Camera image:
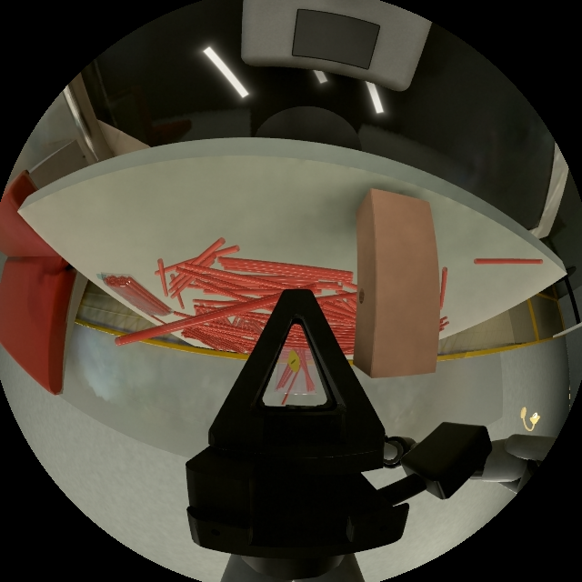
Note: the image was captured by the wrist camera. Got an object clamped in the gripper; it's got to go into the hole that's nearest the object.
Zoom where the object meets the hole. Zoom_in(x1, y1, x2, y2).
zoom_in(260, 200, 410, 350)
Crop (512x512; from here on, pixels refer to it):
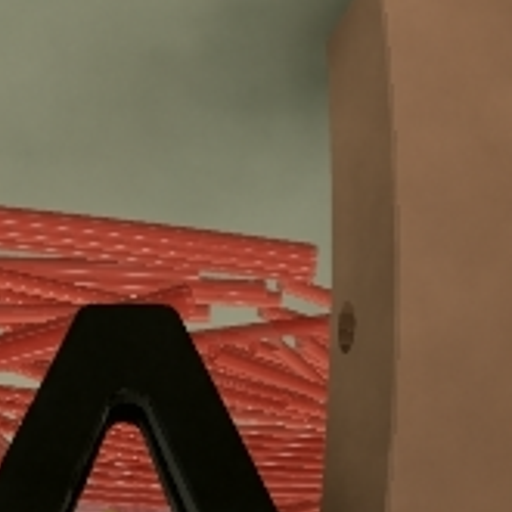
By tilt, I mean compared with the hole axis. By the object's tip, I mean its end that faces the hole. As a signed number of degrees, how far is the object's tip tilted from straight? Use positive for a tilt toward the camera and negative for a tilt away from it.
-8.6°
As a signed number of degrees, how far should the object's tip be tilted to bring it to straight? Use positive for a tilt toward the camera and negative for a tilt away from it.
+8.6°
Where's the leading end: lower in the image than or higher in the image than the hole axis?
higher
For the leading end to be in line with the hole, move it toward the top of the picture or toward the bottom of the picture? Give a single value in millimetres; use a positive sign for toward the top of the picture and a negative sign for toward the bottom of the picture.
-2.7
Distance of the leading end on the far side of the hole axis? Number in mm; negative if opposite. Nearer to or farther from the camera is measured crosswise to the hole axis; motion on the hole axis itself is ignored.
1.8
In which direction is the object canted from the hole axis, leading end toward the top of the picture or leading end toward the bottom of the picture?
up
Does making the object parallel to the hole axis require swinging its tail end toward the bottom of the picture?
no
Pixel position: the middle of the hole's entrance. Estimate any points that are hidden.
(346, 327)
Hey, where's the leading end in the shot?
(189, 299)
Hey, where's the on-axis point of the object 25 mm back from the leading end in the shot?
(35, 342)
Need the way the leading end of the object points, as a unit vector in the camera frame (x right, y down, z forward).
[0.96, -0.26, 0.13]
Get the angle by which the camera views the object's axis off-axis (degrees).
75.5°
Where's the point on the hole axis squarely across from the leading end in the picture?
(189, 317)
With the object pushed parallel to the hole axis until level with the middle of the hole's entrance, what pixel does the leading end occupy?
(344, 310)
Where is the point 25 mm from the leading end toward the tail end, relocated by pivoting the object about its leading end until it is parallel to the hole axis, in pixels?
(30, 289)
